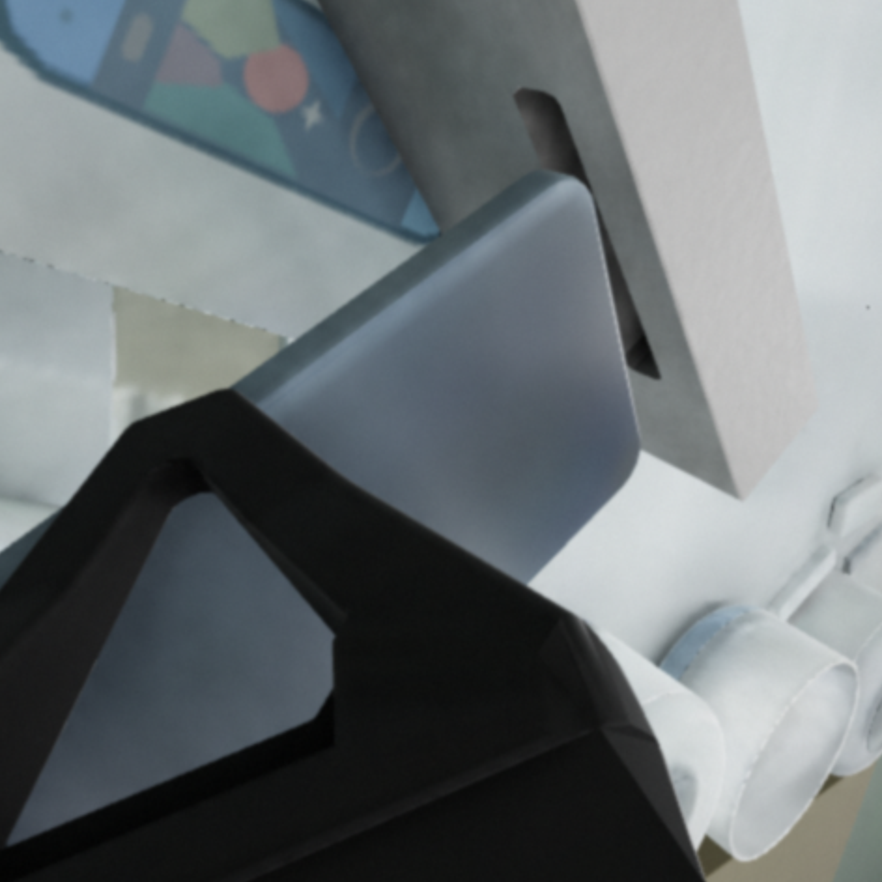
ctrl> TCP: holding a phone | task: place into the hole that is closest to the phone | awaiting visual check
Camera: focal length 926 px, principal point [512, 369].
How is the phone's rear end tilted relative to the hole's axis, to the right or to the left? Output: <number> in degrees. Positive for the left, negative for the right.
5

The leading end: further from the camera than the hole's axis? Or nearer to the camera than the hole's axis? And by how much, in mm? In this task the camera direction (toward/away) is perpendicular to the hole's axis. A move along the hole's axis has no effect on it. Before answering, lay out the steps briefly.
Leading end at [607, 323], hole at [595, 251]
Gap along the axis ≈ 12.6 mm
Pushed straight in, it lands at [648, 279]
Its miss has a component of 16.6 px nearer to the camera
Scale that way ≈ 2.45 px/mm
Offset = 16.6 / 2.45 = 6.8 mm
Final answer: 6.8 mm nearer

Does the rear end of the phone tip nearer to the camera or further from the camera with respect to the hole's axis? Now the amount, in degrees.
8° nearer
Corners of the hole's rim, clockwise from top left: [508, 84], [556, 93], [663, 383], [623, 365]
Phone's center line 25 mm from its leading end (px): [516, 403]
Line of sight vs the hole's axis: 63°
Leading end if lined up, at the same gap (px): [554, 293]
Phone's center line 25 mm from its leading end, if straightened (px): [519, 417]
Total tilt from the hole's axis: 10°
